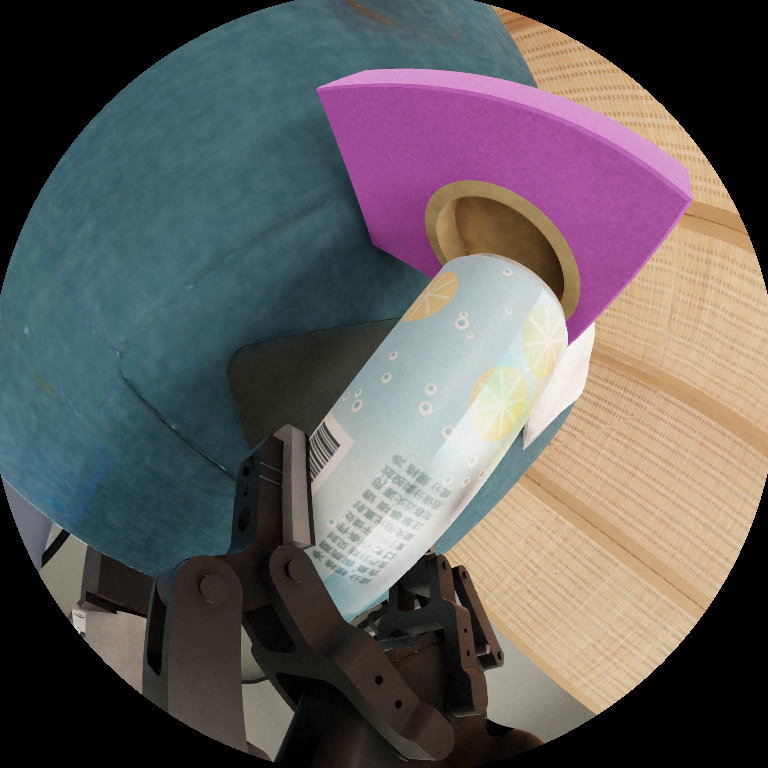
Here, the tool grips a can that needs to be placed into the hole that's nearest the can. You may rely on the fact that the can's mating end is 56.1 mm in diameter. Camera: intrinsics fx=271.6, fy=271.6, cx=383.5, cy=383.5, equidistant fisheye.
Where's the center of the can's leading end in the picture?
(509, 301)
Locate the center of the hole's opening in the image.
(495, 262)
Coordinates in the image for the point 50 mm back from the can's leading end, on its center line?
(435, 405)
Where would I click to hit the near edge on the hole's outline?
(526, 216)
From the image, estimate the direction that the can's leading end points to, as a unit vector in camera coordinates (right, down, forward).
[0.62, -0.79, 0.06]
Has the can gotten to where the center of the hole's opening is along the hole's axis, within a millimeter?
no
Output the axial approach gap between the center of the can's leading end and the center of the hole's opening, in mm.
12 mm
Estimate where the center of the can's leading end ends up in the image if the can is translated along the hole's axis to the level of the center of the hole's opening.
(523, 284)
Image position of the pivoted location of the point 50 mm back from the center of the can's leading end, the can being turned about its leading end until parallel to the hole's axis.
(427, 398)
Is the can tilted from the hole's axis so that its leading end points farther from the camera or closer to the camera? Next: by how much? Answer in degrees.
closer, 1°
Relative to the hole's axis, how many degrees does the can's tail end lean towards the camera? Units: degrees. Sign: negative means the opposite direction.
-1
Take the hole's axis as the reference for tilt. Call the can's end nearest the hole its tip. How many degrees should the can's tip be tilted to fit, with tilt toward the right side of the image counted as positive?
4°
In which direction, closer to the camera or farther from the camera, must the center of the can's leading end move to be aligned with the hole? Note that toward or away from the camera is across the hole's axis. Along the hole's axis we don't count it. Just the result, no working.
farther
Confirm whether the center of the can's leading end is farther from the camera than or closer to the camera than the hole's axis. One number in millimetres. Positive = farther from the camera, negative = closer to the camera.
-1
